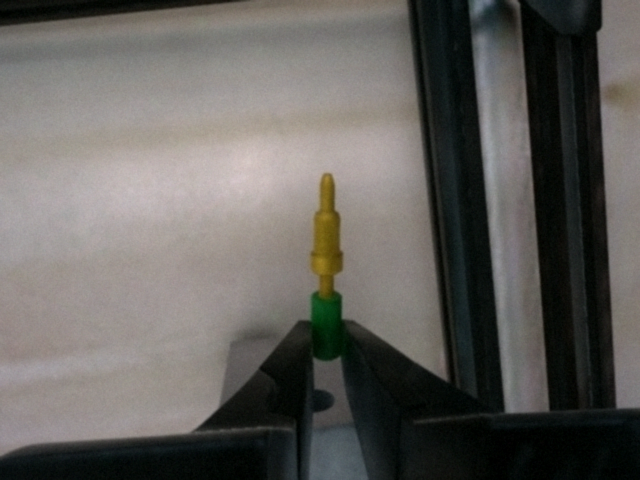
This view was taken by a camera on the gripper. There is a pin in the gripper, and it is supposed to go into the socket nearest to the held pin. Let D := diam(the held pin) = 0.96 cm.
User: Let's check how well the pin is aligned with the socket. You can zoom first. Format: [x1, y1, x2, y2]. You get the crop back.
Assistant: [200, 220, 460, 480]
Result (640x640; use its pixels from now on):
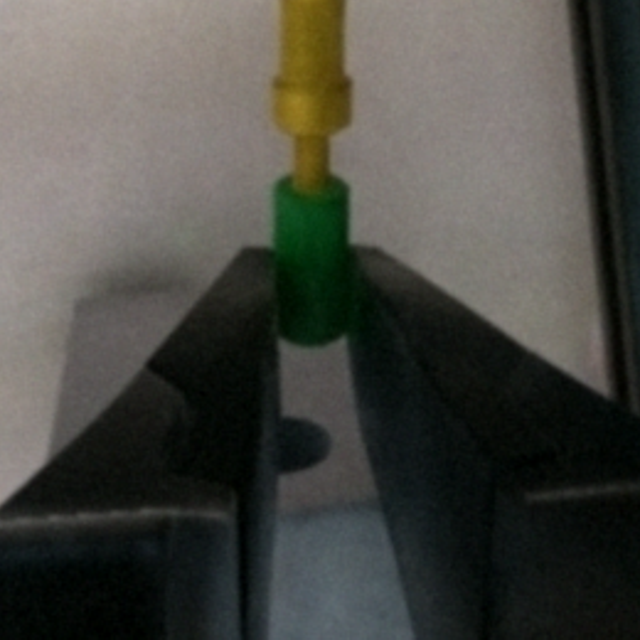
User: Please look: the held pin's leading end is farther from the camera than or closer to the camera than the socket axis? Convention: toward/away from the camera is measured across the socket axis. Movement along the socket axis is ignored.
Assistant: closer
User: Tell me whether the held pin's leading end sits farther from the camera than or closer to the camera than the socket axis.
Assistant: closer
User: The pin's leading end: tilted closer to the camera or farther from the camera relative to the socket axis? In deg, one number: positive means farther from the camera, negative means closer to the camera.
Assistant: +12
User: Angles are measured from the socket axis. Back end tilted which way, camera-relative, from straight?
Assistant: Toward the camera.
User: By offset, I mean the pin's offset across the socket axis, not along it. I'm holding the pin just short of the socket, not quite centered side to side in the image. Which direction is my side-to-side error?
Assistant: Rightward.
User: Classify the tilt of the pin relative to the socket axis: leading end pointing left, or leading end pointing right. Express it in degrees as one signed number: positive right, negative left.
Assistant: -1
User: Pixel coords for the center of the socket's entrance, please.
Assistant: (280, 443)
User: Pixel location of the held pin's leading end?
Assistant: (309, 326)
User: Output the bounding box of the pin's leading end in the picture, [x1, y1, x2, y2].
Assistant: [272, 305, 347, 350]
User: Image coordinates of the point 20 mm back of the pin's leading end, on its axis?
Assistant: (311, 185)
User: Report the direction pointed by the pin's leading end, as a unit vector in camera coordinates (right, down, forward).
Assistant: [0.00, 0.96, 0.29]
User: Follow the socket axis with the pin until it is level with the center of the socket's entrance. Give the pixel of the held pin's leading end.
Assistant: (311, 457)
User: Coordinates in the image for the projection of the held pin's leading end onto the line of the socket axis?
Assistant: (278, 316)
